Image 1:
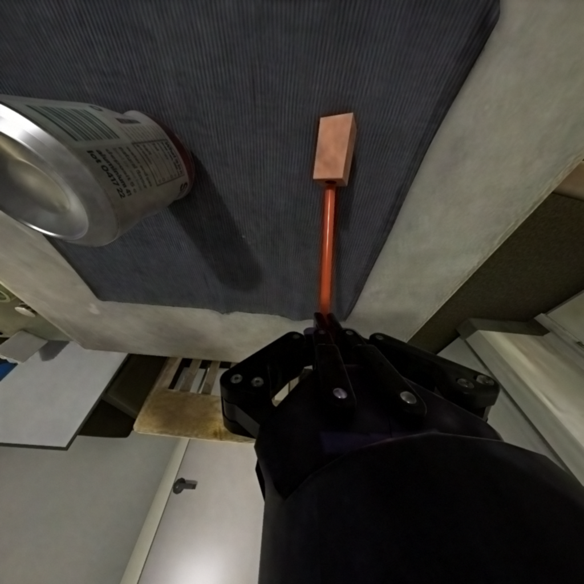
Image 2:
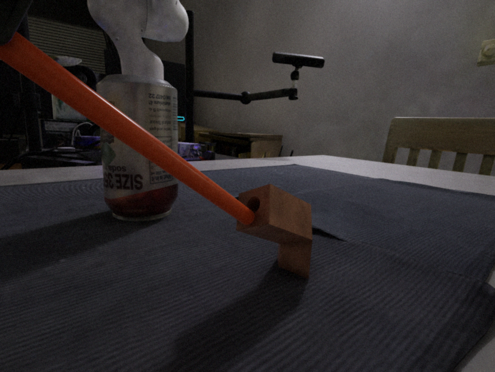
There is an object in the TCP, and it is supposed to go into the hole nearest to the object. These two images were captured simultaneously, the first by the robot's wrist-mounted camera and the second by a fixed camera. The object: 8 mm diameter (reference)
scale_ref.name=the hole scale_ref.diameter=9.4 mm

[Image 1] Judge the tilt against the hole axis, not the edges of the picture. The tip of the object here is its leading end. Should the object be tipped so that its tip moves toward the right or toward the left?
Its tip should move toward the right.

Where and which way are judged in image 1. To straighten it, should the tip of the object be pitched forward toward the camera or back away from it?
The tip should be pitched forward toward the camera.

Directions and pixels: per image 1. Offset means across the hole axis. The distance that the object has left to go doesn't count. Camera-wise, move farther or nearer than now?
Nearer

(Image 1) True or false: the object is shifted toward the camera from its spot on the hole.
False
